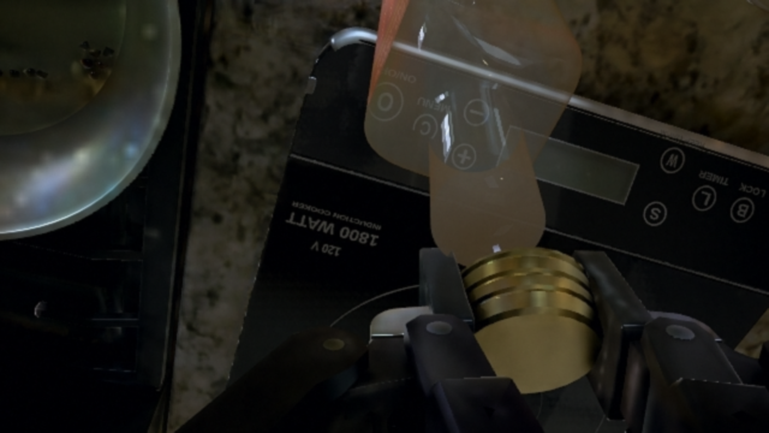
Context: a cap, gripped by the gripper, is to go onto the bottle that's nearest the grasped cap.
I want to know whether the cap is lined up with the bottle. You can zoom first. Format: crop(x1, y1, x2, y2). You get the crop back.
crop(370, 140, 650, 420)
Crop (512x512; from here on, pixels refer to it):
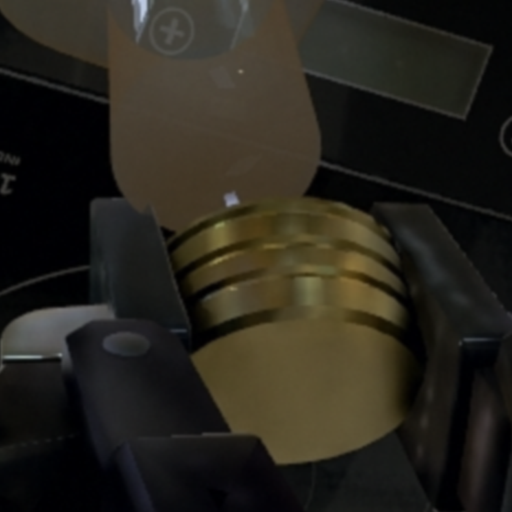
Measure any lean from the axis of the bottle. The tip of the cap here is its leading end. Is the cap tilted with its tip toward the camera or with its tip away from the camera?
It's tilted 12° with its tip toward the camera.
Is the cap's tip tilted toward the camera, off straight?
Yes.
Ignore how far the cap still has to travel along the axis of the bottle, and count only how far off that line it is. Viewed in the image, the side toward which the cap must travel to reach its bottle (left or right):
Left
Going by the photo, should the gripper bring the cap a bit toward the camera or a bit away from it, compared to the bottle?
A bit toward the camera, 16.1 mm.
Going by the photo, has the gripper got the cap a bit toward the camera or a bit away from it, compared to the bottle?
A bit away from the camera, 16.1 mm.
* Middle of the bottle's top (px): (215, 153)
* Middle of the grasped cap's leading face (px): (271, 280)
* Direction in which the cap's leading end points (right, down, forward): [0.00, -0.71, 0.70]
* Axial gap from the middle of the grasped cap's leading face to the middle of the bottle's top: 5.3 mm
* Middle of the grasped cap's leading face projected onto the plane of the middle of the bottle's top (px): (266, 253)
